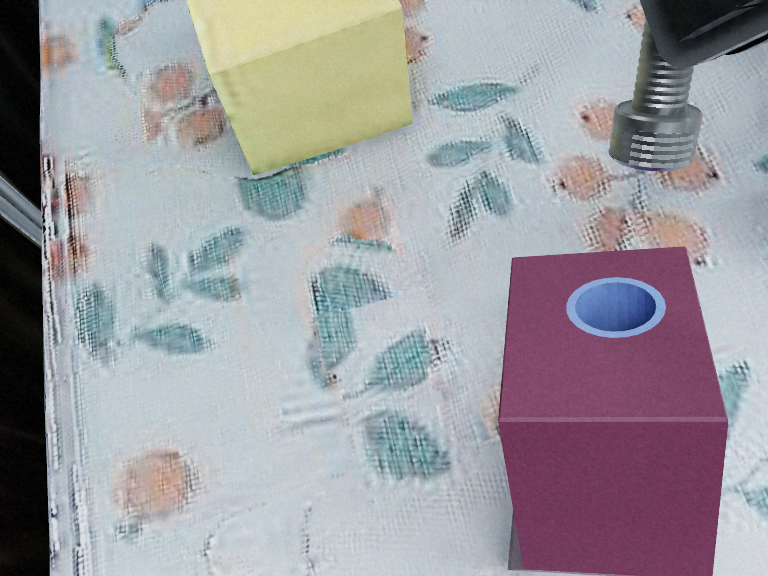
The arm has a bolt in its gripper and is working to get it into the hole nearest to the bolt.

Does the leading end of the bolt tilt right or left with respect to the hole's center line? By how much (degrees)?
Left, 9 degrees
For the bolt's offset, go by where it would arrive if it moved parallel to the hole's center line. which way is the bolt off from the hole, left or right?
right
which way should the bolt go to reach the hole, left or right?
left
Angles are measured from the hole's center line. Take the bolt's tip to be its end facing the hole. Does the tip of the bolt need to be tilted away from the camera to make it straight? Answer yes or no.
yes
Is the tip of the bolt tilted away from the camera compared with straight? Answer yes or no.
no
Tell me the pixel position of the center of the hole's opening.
(614, 306)
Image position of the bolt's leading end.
(649, 159)
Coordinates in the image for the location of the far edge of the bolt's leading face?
(647, 147)
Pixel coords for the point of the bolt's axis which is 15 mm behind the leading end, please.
(663, 81)
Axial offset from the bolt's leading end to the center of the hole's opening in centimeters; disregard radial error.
3.61 cm
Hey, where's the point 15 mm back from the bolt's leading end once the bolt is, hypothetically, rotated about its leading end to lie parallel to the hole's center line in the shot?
(650, 86)
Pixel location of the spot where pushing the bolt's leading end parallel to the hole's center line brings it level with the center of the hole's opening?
(649, 302)
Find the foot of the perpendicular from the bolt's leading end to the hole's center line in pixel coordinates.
(610, 165)
